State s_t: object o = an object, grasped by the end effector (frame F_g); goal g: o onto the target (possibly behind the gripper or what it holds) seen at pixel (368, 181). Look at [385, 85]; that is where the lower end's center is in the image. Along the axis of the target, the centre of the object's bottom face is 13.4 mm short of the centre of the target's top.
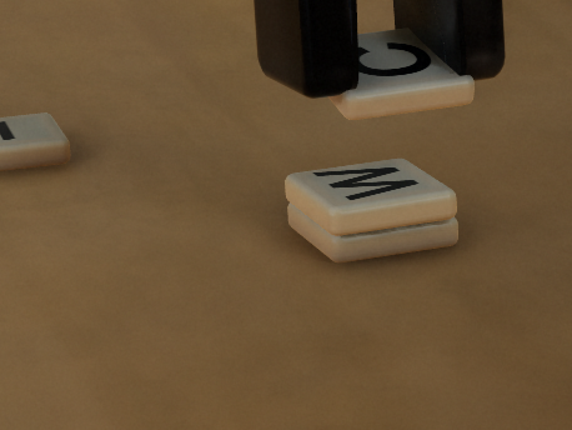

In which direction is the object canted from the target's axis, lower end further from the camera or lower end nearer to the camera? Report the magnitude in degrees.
further, 11°
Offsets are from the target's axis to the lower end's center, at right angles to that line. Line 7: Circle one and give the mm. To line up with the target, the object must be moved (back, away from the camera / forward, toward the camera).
Forward, toward the camera, 1.0 mm
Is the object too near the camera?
No
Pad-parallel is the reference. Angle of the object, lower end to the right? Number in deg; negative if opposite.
0
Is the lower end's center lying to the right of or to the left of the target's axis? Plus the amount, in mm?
right, 2.9 mm
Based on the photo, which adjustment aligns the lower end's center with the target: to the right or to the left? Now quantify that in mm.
left, 2.9 mm
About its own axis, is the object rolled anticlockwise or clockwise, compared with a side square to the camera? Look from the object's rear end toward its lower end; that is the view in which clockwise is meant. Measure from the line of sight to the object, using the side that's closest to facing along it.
anticlockwise
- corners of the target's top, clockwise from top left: [281, 172], [404, 155], [459, 190], [329, 209]
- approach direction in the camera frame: [0.07, 0.98, 0.19]
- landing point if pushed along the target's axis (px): [389, 178]
